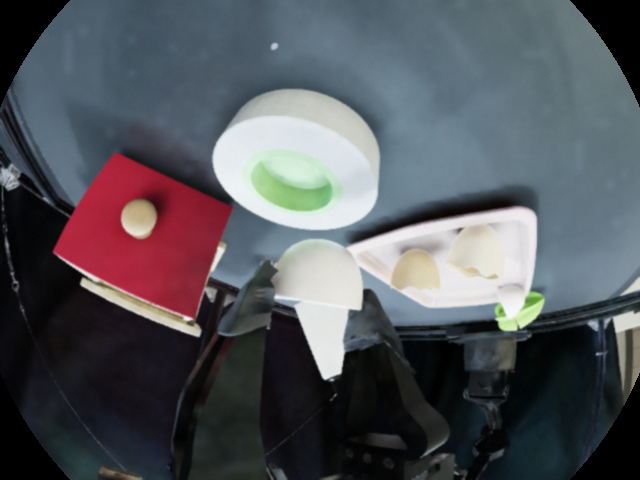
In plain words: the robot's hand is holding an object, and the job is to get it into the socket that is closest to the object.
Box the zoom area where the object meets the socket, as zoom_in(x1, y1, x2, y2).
zoom_in(160, 40, 480, 360)
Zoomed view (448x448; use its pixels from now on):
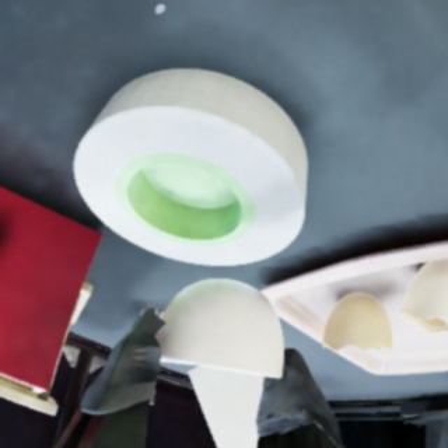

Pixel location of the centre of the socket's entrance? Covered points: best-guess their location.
(183, 206)

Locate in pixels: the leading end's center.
(230, 282)

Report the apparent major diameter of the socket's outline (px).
118 px

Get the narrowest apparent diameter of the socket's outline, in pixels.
70 px

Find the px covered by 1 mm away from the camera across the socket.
1.7

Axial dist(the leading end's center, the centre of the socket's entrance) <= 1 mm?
no

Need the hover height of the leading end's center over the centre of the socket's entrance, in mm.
23.7 mm

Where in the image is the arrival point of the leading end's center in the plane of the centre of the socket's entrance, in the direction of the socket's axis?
(242, 221)

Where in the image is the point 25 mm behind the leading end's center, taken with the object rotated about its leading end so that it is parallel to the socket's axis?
(214, 361)

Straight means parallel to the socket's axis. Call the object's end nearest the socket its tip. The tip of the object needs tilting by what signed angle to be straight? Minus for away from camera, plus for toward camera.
-10°

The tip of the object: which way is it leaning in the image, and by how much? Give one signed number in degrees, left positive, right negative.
3°

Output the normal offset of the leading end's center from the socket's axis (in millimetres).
21.1 mm
